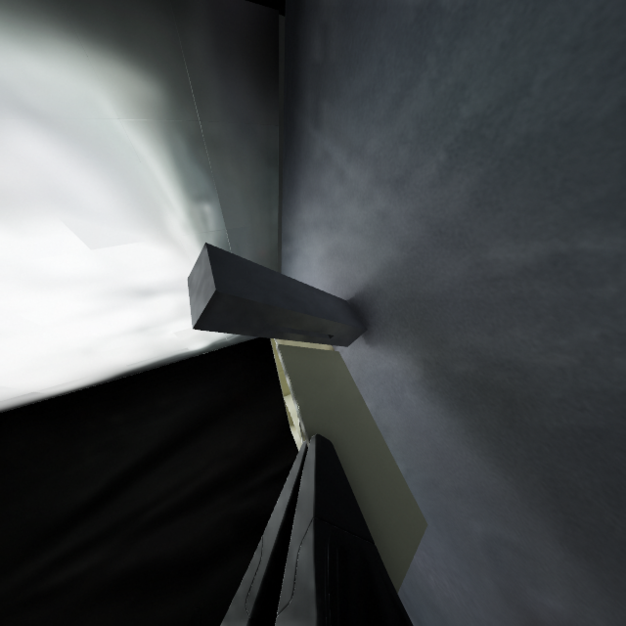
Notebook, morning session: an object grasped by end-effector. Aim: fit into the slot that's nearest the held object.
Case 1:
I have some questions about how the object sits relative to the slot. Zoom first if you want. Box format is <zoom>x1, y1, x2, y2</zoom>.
<zoom>160, 270, 510, 620</zoom>
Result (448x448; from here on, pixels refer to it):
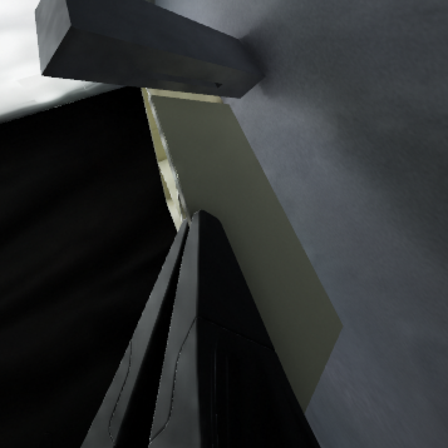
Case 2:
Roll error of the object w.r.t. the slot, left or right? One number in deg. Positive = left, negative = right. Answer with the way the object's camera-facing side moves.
-1
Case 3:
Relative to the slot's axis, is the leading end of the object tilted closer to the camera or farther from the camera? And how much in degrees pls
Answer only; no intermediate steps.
Closer, 1°
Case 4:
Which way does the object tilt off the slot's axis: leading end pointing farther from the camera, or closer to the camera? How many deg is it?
Closer, 1°
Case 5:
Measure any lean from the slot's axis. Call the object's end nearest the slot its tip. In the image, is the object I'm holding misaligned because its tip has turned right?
Yes
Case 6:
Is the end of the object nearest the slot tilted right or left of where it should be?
right
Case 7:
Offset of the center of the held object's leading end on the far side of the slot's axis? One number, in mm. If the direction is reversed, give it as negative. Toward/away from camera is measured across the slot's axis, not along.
6.4
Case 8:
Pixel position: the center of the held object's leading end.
(194, 100)
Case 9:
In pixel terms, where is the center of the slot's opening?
(184, 80)
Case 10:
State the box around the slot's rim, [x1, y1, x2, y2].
[130, 68, 222, 88]
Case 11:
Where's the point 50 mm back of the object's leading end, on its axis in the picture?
(233, 191)
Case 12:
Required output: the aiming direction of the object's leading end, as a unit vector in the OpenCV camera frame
[-0.37, -0.75, 0.55]
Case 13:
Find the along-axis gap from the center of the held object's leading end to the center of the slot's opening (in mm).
11.5 mm
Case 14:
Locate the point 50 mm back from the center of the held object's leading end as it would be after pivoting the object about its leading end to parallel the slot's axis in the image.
(238, 188)
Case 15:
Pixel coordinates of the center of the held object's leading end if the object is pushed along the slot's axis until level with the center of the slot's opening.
(186, 85)
